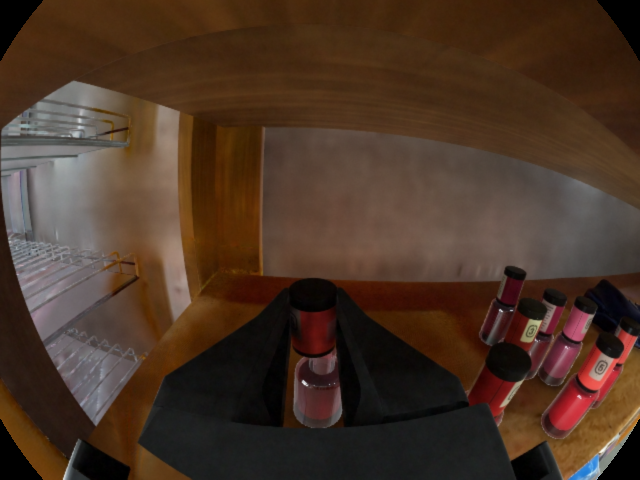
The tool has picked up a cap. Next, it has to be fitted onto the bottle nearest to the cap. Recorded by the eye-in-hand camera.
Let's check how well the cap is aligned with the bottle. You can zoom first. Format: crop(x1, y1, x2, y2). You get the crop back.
crop(260, 260, 380, 380)
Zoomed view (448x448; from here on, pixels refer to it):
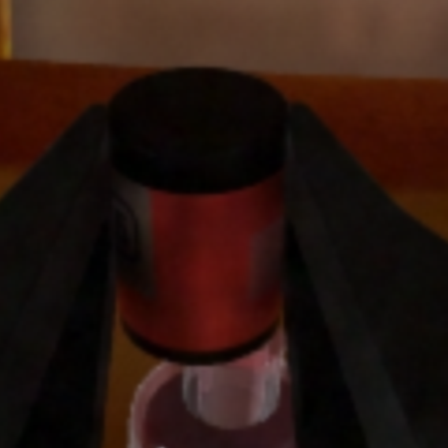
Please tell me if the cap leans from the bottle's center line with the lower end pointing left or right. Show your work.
Lower end at (200,310)
30 mm back along its center line: (198,117)
If it were straight, that would be at (211,115)
The difference has a component of 13.3 px left
At about 8.49 px/mm, that's 13.3 / 8.49 = 1.6 mm
Its top leans asin(1.6 / 30) = 3° that way, so its lower end points right
=> Right
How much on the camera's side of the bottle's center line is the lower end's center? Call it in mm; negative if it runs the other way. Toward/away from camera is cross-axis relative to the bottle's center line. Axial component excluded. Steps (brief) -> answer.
Lower end at (200,310), bottle at (236,336)
Gap along the axis ≈ 2.1 mm
Pushed straight on, it lands at (199,322)
Its miss has a component of 11.0 px away from the camera
Scale that way ≈ 4.75 px/mm
Offset = 11.0 / 4.75 = 2.3 mm
=> -2.3
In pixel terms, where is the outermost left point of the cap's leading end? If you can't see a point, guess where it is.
(119,306)
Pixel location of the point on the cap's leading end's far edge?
(204,262)
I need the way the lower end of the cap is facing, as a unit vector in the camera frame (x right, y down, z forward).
[0.00, 0.95, 0.30]
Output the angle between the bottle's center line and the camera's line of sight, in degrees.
49 deg
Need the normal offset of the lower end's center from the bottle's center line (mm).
5.5 mm
